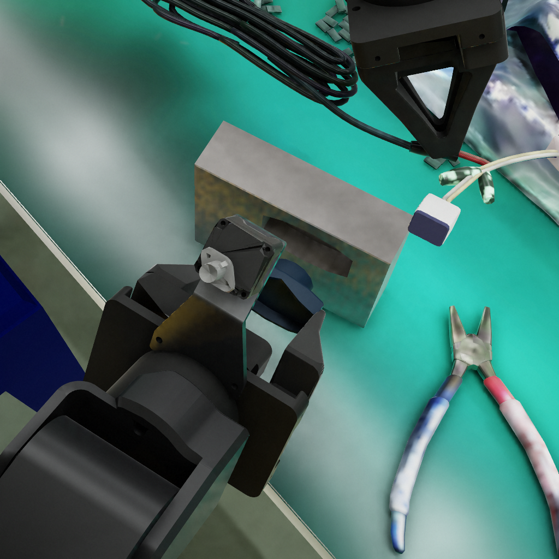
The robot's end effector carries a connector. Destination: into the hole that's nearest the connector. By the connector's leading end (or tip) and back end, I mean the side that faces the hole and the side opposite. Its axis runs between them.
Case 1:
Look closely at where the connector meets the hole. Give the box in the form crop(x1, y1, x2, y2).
crop(190, 150, 380, 340)
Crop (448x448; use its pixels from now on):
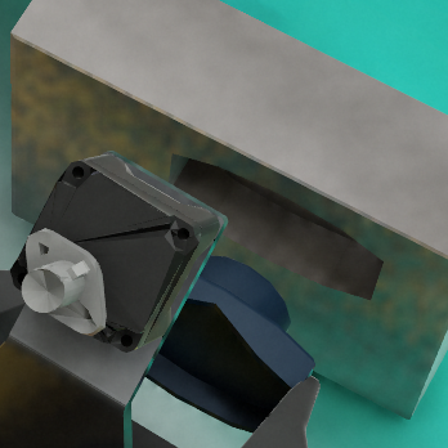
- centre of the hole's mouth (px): [272, 227]
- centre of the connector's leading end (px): [239, 294]
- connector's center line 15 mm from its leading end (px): [208, 335]
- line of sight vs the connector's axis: 52.0 degrees
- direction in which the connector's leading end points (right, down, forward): [0.49, -0.63, 0.61]

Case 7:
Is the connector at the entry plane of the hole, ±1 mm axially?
no
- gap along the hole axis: 17.9 mm
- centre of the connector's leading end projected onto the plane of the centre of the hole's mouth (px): [275, 233]
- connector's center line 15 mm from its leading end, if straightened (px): [209, 346]

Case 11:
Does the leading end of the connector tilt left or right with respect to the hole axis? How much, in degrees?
5.5 degrees right

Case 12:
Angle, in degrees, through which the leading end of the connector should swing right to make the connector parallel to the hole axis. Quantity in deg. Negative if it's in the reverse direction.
-5.5

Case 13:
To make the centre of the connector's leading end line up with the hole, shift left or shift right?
left

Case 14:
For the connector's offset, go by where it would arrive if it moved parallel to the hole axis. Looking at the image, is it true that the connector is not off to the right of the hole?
No

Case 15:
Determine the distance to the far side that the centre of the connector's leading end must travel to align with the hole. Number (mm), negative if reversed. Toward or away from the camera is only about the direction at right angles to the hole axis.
-2.2

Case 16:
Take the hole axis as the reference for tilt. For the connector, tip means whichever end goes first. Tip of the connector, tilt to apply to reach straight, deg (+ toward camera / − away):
15.0°
